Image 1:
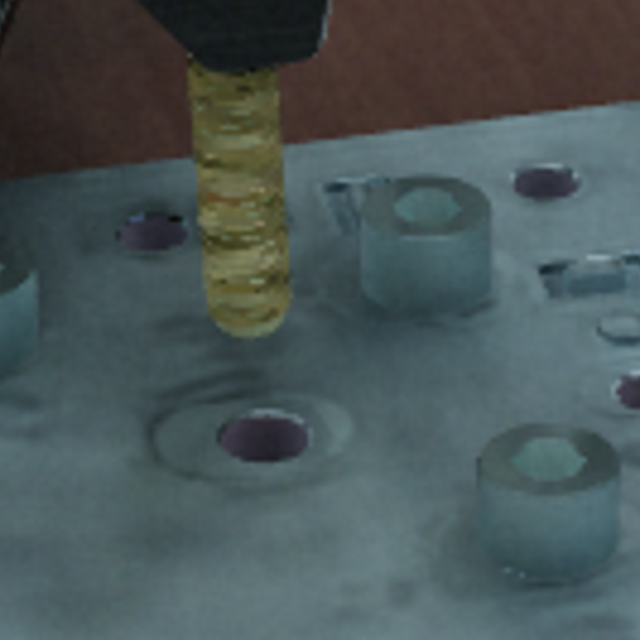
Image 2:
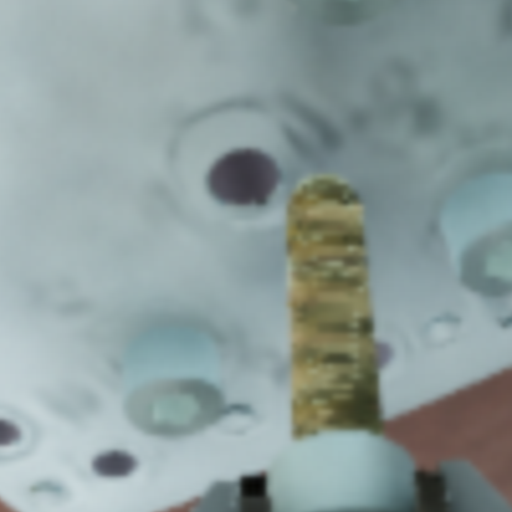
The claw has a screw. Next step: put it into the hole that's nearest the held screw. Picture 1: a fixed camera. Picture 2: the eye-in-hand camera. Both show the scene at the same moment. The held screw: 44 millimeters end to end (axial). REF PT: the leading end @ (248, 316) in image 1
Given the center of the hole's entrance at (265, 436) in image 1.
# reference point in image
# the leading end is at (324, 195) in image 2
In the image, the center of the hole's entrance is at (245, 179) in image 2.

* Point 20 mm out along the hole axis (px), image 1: (260, 248)
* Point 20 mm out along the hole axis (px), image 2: (265, 309)
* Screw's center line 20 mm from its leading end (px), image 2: (333, 336)
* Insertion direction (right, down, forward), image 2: [-0.17, -0.62, 0.76]
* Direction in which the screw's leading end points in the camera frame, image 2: [-0.06, -0.63, 0.78]
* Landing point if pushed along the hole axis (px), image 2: (314, 149)
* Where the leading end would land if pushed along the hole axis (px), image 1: (250, 387)
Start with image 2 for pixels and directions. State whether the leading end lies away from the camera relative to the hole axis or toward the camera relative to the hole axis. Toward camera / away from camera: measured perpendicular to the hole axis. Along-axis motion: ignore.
Toward
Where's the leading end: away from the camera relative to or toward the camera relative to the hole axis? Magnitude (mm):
2.3 mm toward
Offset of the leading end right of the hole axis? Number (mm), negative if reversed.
+8.1
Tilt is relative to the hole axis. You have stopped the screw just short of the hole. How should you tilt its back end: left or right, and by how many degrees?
Right, 6°
